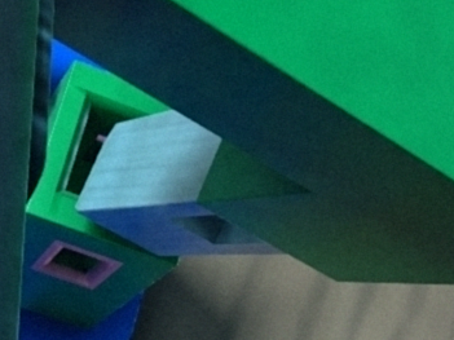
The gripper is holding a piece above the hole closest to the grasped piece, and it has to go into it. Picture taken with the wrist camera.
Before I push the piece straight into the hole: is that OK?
No. Tilt the piece's top 9 degrees left and 13 degrees up in the image, pivoting on its leading end. Turn it 5 degrees counterclockwise, as seen from its top. Move the piece 2 mm right and 7 mm up in the image. Then slide it straight in.
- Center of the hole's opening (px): (125, 160)
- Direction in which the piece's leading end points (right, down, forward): [-0.49, 0.10, 0.86]
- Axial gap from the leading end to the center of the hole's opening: 5 mm
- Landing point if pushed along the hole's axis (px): (111, 201)
